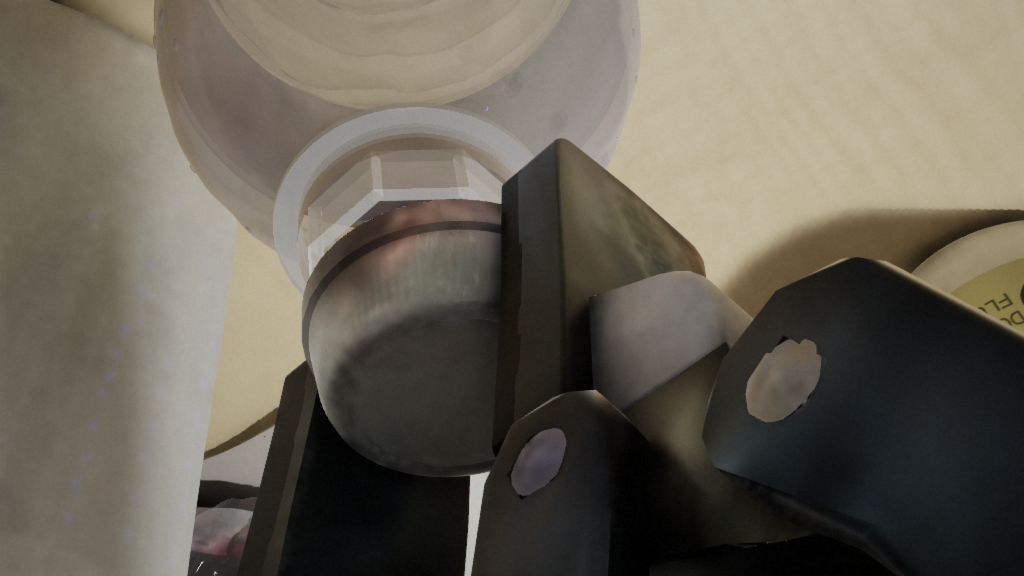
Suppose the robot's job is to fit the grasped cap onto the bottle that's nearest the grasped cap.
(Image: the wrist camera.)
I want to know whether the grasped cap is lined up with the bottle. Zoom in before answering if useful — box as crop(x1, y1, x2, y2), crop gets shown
crop(160, 0, 670, 510)
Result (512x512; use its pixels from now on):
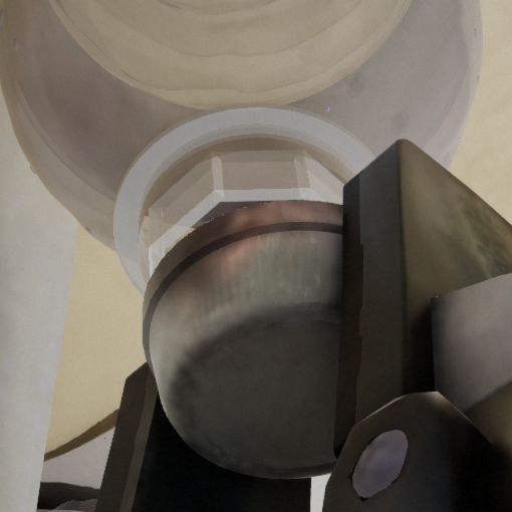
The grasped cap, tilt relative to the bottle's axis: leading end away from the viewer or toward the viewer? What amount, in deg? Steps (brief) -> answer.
If it were straight, the grasped cap would be seen about 40° from end-on
It's seen about 45° from end-on
Its back end leans 45 - 40 = 5° away from the viewer, so its leading end points toward the viewer
=> 5° toward
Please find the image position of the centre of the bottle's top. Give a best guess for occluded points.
(261, 281)
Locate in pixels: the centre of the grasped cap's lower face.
(289, 314)
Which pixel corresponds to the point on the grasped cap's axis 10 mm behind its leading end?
(298, 388)
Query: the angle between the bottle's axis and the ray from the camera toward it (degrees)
38
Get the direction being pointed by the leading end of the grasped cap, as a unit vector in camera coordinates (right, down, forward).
[-0.12, -0.69, 0.71]
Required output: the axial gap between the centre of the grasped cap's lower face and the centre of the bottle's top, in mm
5.5
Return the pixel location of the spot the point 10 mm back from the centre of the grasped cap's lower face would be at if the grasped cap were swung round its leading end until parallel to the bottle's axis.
(298, 381)
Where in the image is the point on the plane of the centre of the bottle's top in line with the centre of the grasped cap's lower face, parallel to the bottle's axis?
(285, 280)
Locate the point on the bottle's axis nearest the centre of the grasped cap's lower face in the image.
(264, 315)
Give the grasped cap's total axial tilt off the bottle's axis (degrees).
5
